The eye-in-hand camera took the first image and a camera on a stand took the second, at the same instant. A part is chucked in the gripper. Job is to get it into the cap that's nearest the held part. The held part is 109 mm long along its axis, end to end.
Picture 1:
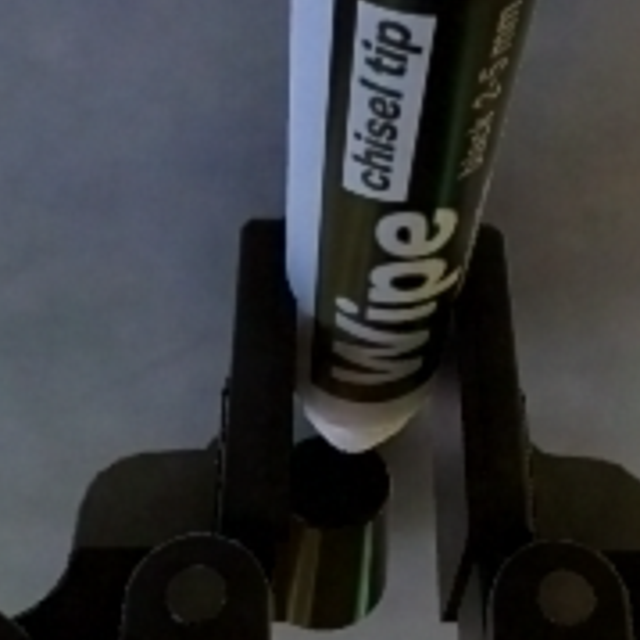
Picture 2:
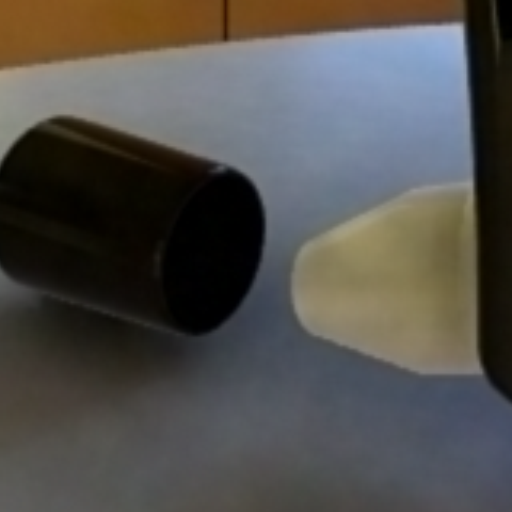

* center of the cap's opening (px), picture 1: (333, 479)
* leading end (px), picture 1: (353, 423)
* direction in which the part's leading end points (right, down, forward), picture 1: [-0.11, 0.55, 0.83]
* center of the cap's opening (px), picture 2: (215, 254)
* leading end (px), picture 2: (317, 286)
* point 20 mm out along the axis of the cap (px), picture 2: (407, 310)
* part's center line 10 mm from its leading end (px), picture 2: (426, 280)
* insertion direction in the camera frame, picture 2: [-0.70, -0.14, 0.70]
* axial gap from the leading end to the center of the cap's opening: 12 mm
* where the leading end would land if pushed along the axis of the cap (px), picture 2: (203, 252)
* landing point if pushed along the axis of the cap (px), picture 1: (346, 482)
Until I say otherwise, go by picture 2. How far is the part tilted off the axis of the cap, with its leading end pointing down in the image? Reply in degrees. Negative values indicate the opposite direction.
16
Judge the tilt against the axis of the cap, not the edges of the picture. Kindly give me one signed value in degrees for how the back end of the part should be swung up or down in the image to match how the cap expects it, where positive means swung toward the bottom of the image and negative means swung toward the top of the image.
+16°
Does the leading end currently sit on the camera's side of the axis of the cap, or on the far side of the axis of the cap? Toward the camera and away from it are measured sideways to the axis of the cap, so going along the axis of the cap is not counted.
camera's side
